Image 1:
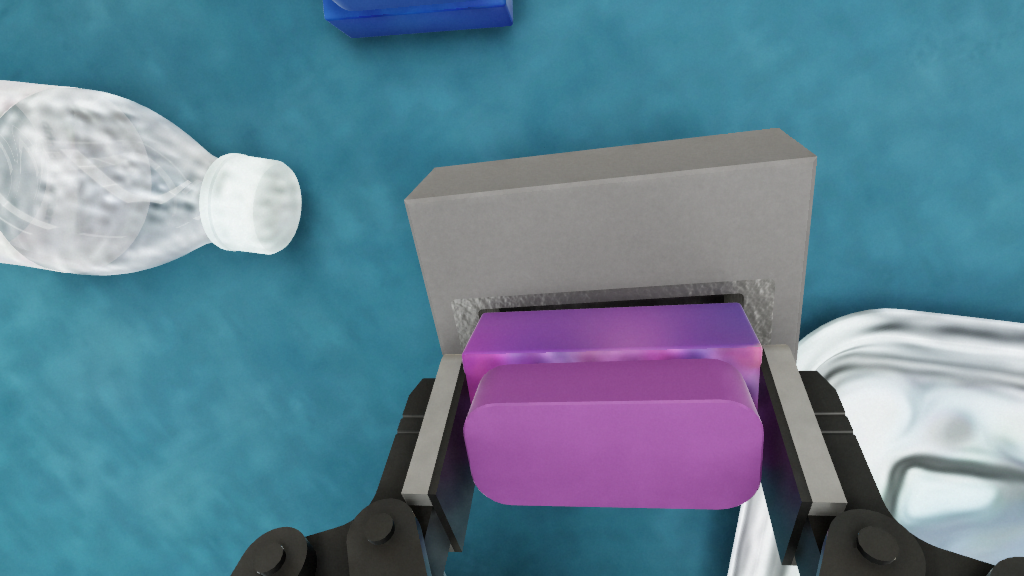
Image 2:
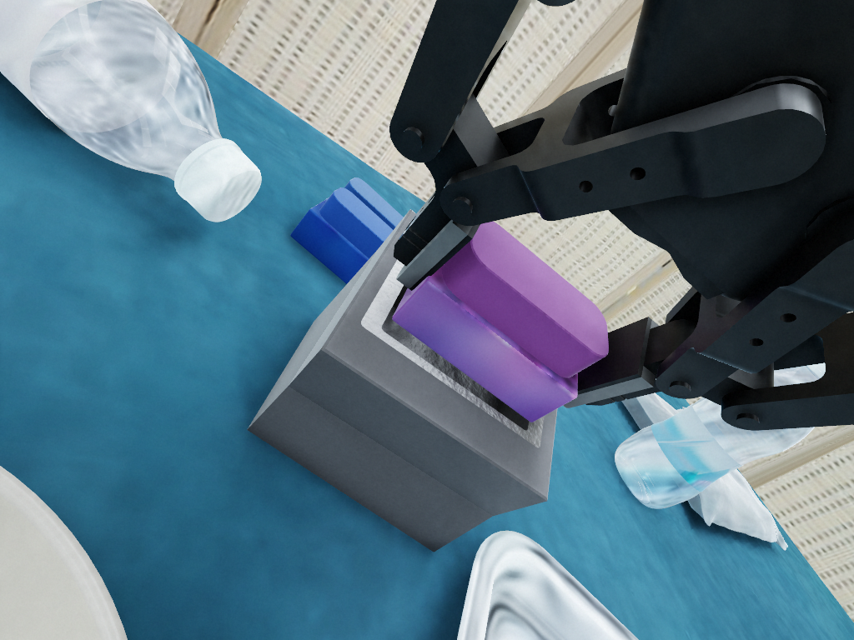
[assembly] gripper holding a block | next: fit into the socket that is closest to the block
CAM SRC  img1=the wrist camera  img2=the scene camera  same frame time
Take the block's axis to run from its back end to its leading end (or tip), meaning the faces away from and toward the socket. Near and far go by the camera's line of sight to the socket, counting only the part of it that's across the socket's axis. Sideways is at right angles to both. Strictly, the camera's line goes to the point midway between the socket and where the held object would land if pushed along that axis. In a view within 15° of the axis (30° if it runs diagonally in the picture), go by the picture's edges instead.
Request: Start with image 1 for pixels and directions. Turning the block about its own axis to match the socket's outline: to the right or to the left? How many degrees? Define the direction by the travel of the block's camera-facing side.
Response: 1° left
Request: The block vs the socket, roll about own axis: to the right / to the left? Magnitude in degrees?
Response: 1° right
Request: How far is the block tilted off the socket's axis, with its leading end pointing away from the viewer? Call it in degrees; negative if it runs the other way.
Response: +5
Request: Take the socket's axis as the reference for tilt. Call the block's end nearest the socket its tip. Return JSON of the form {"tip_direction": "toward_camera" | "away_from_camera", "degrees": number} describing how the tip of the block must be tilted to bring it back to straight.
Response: {"tip_direction": "toward_camera", "degrees": 5}
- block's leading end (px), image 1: (608, 361)
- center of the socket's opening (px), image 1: (609, 357)
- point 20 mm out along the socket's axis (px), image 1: (610, 408)
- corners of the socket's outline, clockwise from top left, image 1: (477, 309), (744, 292), (739, 403), (498, 410)
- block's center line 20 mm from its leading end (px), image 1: (610, 408)
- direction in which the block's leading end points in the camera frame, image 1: [0.15, -0.39, 0.91]
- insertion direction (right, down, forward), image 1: [0.14, -0.47, 0.87]
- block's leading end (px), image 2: (472, 345)
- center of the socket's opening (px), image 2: (468, 349)
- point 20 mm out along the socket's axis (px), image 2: (505, 322)
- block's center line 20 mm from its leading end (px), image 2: (510, 315)
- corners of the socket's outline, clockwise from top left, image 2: (412, 269), (538, 364), (527, 432), (380, 328)
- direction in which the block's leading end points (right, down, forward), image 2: [-0.57, 0.53, 0.63]
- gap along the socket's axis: 2.4 mm
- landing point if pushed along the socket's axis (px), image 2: (468, 348)
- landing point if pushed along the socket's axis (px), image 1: (608, 356)
